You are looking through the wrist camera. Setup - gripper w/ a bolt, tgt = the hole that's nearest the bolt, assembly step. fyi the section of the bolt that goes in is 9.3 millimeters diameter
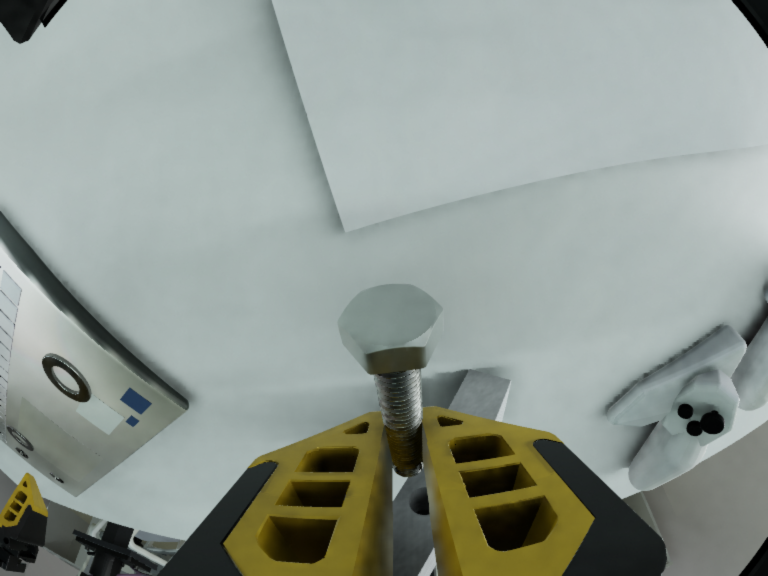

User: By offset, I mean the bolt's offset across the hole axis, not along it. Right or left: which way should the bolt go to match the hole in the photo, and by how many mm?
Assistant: Right, 4.6 mm

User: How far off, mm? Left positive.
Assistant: 4.6 mm

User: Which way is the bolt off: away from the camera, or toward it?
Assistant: away

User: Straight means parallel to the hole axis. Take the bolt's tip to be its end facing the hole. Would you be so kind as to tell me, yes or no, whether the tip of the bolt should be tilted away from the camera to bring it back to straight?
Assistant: No

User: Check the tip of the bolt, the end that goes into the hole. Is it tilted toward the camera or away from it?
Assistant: Away from it
